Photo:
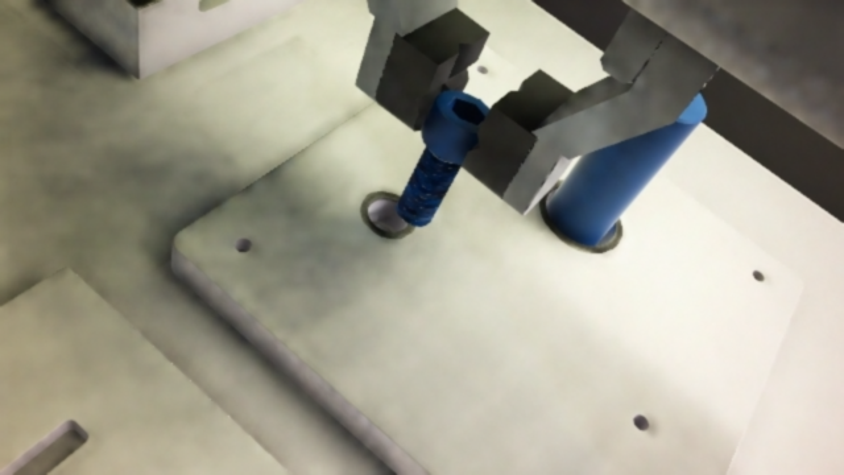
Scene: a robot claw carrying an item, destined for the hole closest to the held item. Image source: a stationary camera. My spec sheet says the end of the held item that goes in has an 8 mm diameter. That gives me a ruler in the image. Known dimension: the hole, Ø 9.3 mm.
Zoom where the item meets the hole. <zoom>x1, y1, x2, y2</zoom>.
<zoom>300, 100, 520, 320</zoom>
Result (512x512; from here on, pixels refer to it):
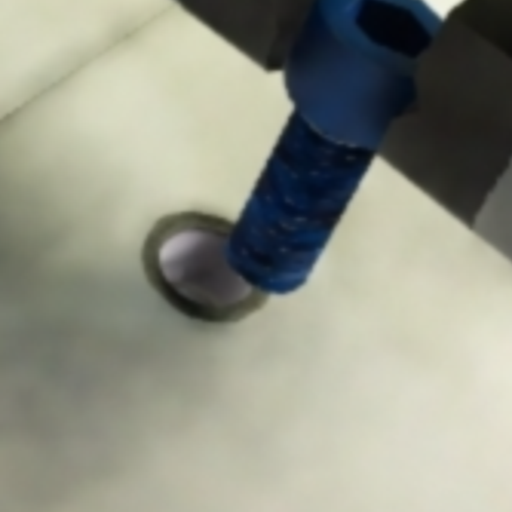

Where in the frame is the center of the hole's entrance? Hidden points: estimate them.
x=208, y=265

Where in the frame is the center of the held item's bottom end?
x=264, y=264

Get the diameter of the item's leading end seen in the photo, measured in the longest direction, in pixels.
89

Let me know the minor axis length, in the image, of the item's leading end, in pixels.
57

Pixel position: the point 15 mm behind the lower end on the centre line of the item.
x=328, y=143

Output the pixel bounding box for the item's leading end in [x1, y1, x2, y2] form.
[222, 232, 305, 297]

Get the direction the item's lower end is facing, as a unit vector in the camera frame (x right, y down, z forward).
[-0.37, 0.66, 0.66]

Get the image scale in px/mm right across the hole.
10.7

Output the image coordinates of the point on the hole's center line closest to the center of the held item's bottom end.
x=224, y=227

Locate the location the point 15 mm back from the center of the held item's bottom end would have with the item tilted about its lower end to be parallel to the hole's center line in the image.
x=315, y=156

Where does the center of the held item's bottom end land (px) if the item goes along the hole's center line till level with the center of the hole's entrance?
x=246, y=301

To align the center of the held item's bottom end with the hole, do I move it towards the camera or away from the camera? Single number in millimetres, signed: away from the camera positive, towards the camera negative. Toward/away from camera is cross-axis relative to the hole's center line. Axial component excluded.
+2

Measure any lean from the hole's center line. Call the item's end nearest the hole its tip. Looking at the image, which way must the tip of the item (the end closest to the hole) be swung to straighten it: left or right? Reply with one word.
right

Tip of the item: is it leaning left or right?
Left.

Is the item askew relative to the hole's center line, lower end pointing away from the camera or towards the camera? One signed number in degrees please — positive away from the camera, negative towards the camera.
-8

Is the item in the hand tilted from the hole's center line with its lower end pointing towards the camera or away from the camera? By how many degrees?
8° towards
